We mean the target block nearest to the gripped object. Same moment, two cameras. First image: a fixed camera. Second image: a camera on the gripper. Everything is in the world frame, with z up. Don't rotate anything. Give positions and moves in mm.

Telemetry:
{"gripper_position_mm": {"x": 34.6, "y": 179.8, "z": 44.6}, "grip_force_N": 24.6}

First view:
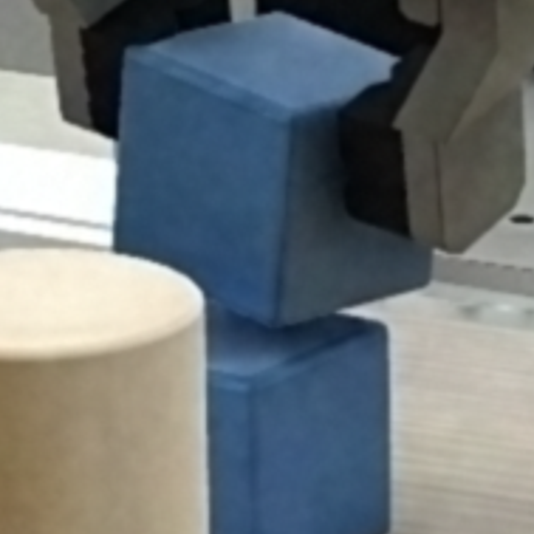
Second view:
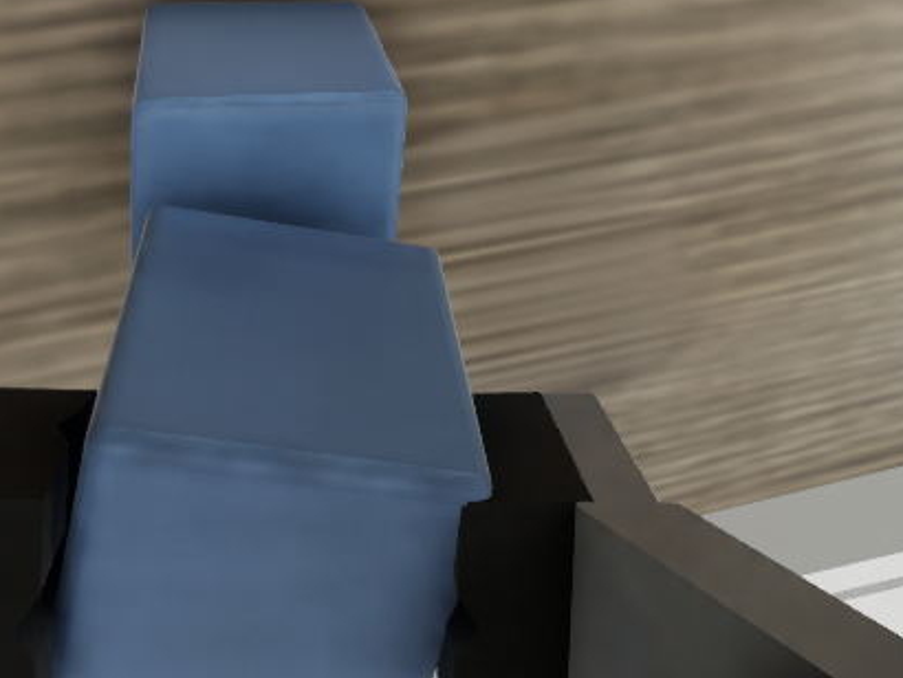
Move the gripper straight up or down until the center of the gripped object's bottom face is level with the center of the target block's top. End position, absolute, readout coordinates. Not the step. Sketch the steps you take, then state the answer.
Now at {"x": 34.6, "y": 179.8, "z": 44.6}
Move by {"x": 0.0, "y": 0.0, "z": -4.7}
x: 34.6 + 0.0 = 34.6
y: 179.8 + 0.0 = 179.8
z: 44.6 - 4.7 = 39.9
Answer: {"x": 34.6, "y": 179.8, "z": 39.9}
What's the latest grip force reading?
24.6 N
